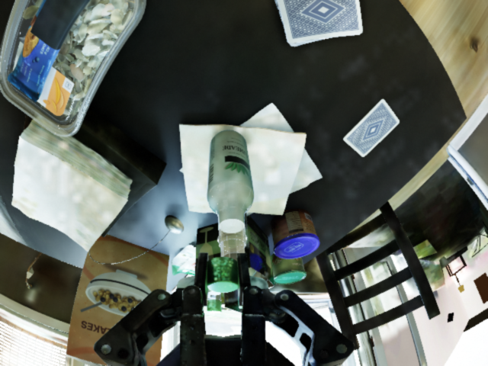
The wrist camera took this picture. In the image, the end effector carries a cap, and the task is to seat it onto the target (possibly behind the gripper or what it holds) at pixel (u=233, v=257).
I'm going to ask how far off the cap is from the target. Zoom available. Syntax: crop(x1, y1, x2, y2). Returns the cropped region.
crop(180, 200, 280, 300)
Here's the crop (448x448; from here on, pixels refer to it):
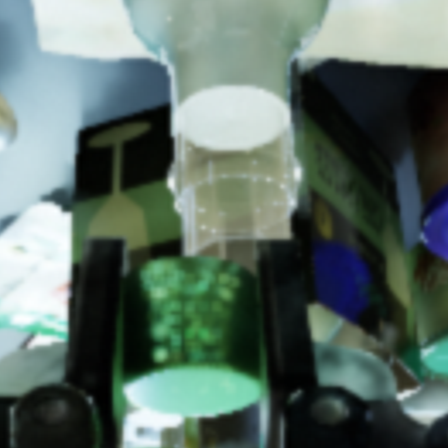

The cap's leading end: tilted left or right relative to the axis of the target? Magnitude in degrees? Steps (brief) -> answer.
Leading end at x=189, y=290
10 mm back along its center line: x=190, y=341
If it were straight, that would be at x=190, y=342
The difference has a component of 0.5 px right
At about 5.93 px/mm, that's 0.5 / 5.93 = 0.1 mm
Its rear end leans asin(0.1 / 10) = 1° that way, so its leading end points left
Answer: 1° left

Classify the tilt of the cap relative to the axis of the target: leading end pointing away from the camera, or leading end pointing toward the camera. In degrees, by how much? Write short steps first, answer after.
If it were straight, the cap would be seen about 65° from end-on
It's seen about 61° from end-on
Its rear end leans 65 - 61 = 4° toward the camera, so its leading end points away from the camera
Answer: 4° away

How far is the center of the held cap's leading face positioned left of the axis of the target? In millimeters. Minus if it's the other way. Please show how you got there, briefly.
Leading end at x=189, y=290, target at x=240, y=260
Gap along the axis ≈ 7.7 mm
Pushed straight on, it lands at x=188, y=251
Its miss has a component of 52.0 px left
Scale that way ≈ 5.57 px/mm
Offset = 52.0 / 5.57 = 9.3 mm
Answer: 9.3

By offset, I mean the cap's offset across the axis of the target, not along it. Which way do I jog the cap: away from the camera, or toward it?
away

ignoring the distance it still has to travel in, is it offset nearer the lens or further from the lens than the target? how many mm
nearer the lens, 4.1 mm

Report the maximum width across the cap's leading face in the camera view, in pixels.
144

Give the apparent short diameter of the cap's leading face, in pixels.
68

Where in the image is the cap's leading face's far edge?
x=191, y=322
